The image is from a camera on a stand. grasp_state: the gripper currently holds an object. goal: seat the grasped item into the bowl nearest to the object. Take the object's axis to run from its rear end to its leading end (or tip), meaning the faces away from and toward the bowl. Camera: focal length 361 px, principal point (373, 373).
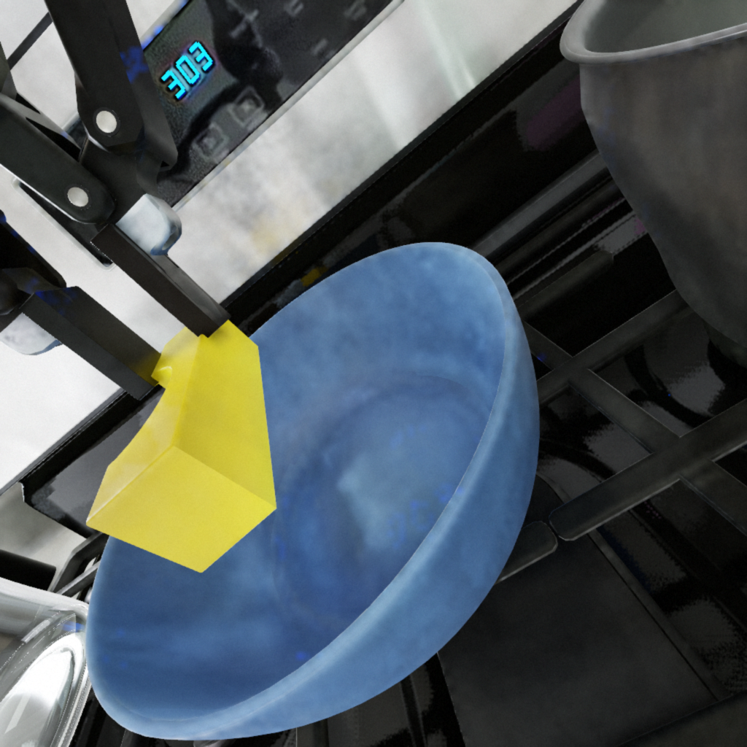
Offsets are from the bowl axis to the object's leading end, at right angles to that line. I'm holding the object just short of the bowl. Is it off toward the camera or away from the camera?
It's off toward the camera.
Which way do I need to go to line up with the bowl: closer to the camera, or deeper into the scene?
Deeper into the scene.
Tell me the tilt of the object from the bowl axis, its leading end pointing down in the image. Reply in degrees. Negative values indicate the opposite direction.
0
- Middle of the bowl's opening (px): (275, 402)
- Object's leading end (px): (237, 425)
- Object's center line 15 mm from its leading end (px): (196, 396)
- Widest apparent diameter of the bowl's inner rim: 568 px
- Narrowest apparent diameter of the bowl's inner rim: 263 px
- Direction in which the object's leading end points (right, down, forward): [0.58, 0.62, 0.53]
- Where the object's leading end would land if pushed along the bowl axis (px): (258, 440)
